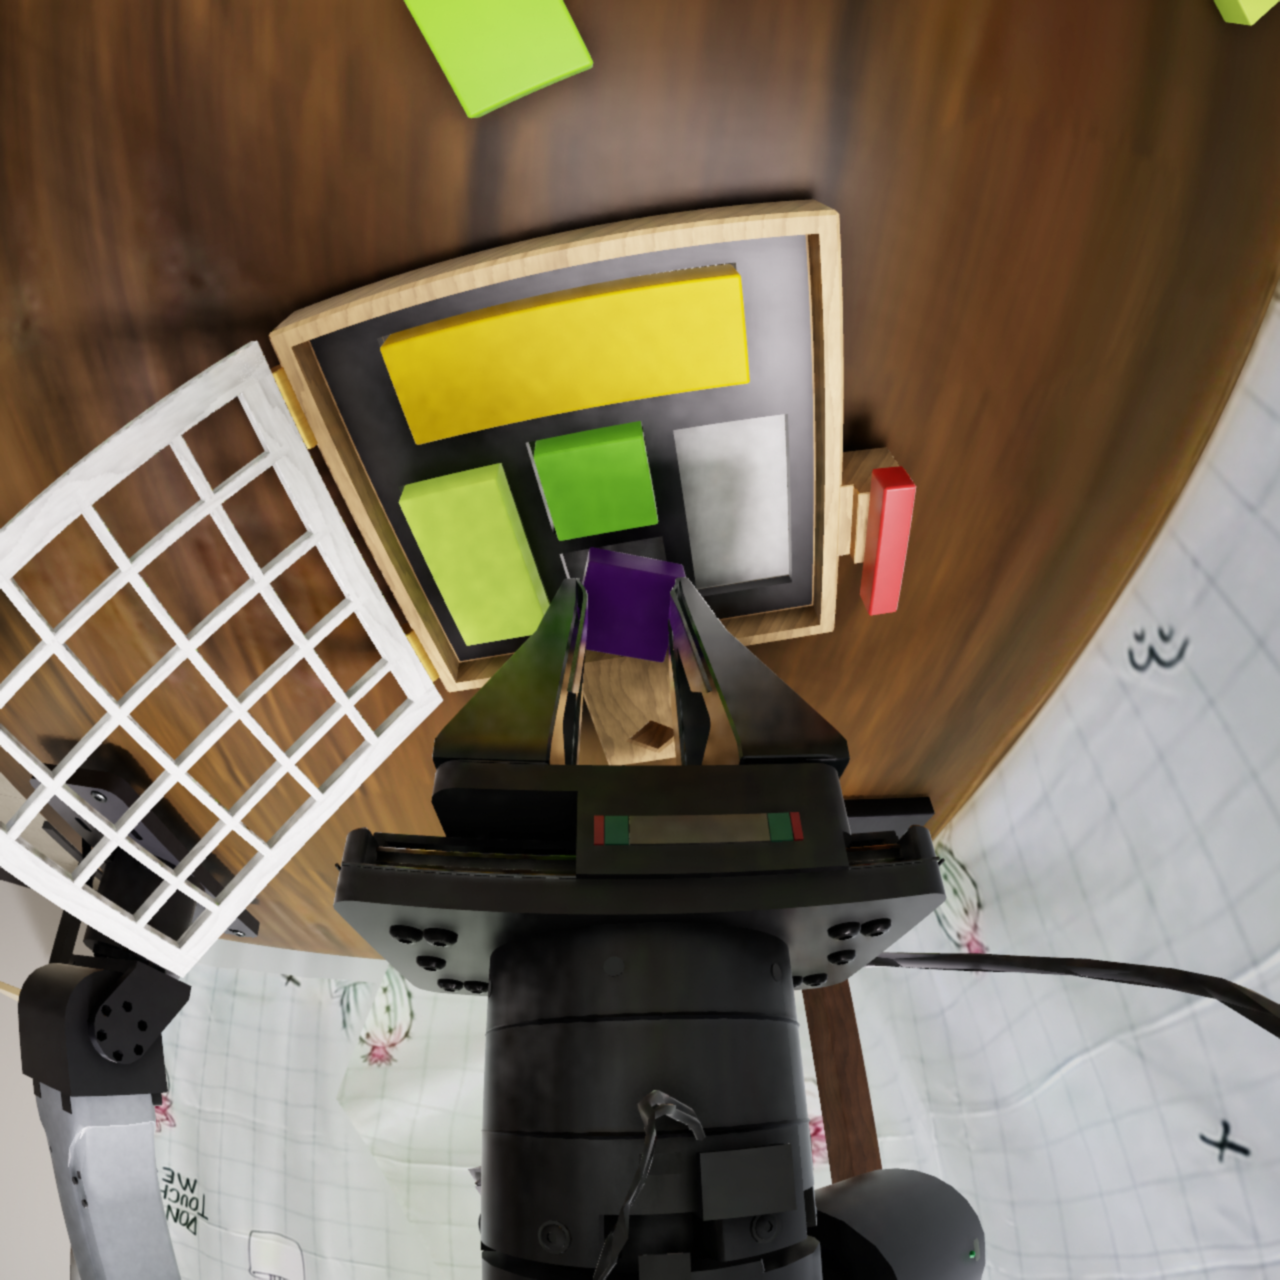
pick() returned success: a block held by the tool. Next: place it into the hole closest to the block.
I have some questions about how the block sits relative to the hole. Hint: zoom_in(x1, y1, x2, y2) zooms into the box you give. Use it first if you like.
zoom_in(560, 470, 810, 720)
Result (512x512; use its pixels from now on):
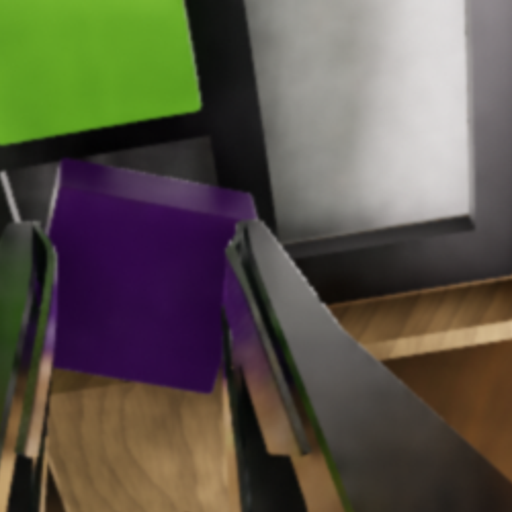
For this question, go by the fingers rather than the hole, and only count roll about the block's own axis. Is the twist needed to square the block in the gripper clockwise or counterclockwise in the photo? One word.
counterclockwise
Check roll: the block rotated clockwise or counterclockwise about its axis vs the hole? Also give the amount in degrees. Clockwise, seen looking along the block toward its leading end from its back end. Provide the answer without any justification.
clockwise, 23°
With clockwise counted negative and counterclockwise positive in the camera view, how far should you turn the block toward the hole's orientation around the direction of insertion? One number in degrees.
+23°
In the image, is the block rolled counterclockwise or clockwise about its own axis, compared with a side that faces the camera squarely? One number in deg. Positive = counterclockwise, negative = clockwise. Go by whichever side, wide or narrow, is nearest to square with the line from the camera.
-15
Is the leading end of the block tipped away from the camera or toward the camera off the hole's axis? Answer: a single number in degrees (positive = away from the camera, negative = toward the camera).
15
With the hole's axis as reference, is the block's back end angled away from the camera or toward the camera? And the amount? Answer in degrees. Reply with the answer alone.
toward, 15°
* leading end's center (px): (136, 259)
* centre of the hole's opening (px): (122, 232)
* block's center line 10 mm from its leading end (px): (138, 293)
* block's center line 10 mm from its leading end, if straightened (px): (140, 308)
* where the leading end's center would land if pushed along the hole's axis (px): (134, 233)
